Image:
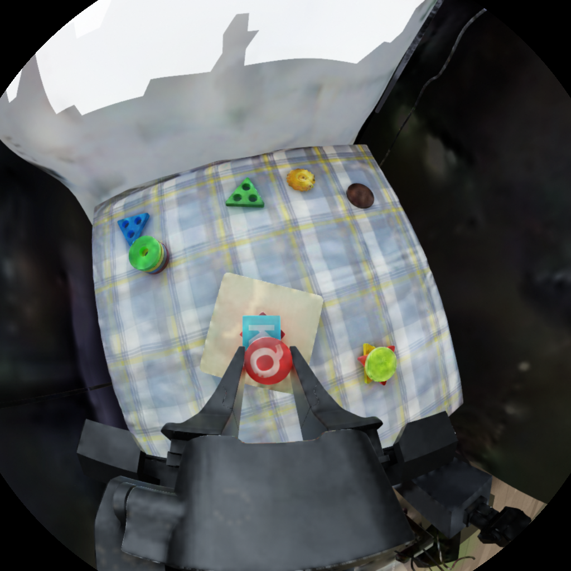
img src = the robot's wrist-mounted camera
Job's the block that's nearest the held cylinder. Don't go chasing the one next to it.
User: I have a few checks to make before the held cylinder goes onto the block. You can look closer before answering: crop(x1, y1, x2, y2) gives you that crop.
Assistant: crop(180, 280, 310, 410)
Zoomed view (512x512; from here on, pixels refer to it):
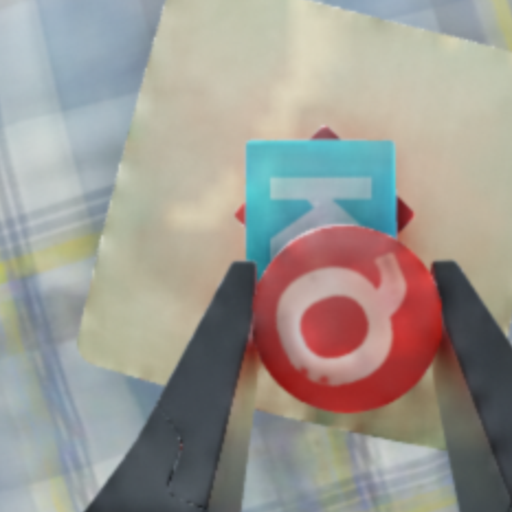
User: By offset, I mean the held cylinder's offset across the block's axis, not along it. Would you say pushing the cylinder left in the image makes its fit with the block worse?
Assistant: No
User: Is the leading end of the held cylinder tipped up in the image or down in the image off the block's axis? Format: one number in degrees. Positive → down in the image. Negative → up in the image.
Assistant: 0.5
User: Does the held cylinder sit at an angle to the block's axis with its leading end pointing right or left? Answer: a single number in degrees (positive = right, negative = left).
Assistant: 0.1
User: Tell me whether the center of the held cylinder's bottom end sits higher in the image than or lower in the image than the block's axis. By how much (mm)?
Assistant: 16.8 mm lower
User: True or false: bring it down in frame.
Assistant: False
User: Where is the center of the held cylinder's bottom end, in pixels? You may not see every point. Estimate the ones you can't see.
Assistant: (341, 304)
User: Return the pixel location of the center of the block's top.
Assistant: (321, 215)
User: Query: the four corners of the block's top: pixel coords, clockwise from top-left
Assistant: (244, 138), (396, 138), (398, 291), (245, 292)
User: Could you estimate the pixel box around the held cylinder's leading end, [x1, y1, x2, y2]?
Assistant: [260, 224, 421, 382]
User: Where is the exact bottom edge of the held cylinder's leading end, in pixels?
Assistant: (341, 383)
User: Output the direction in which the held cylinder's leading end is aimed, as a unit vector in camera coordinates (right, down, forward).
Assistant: [-0.11, 0.21, 0.97]
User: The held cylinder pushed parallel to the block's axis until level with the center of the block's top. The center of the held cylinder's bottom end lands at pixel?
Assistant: (340, 303)
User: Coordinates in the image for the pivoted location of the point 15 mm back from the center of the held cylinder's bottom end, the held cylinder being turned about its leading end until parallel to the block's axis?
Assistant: (344, 313)
